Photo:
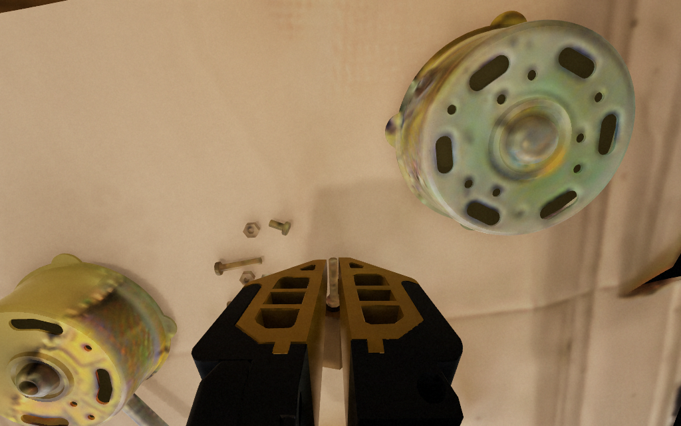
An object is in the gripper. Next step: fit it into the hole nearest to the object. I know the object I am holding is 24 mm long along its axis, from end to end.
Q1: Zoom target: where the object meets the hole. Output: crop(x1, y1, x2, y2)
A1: crop(290, 260, 390, 360)
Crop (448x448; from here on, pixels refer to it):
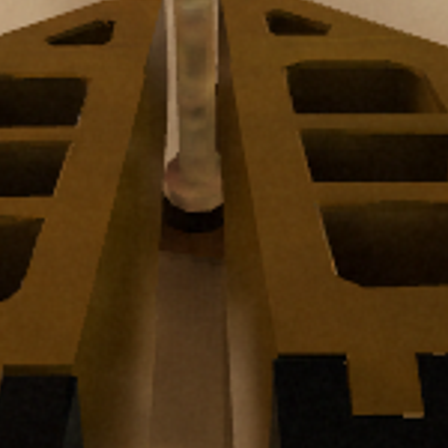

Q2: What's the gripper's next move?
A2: Tilt the object's tail end 7.8° to the far side, pivoting on its leading end. Shift the object 0.6 mm to the near side. Then slide it straight in.
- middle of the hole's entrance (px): x=197, y=209
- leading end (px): x=198, y=188
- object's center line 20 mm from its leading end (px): x=194, y=25
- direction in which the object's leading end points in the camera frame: [0.01, 0.89, 0.45]
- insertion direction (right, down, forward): [0.00, 0.95, 0.33]
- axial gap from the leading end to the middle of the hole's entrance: 2.0 mm
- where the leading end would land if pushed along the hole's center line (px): x=198, y=205
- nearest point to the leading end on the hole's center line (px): x=197, y=192
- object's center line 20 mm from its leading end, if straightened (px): x=195, y=10
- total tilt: 7.8°
